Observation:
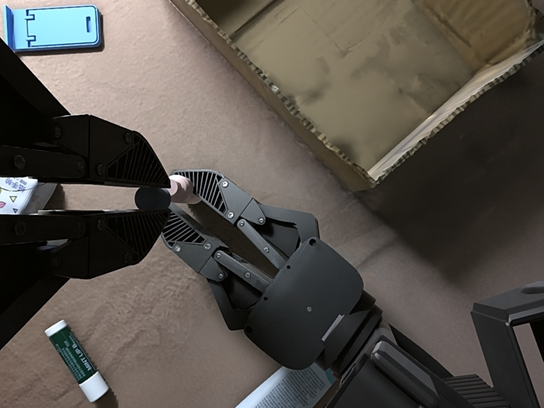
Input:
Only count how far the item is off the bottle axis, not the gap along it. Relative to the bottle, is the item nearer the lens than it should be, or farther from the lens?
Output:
Nearer

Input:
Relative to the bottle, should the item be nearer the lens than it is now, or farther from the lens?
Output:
Farther

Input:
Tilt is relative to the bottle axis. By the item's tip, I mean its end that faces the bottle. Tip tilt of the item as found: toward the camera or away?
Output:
As found, the tip is tilted 15° toward the camera.

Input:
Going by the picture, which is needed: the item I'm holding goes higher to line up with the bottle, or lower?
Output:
higher

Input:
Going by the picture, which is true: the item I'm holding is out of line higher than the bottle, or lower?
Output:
lower

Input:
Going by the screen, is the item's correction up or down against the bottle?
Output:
The correction is up on the screen.
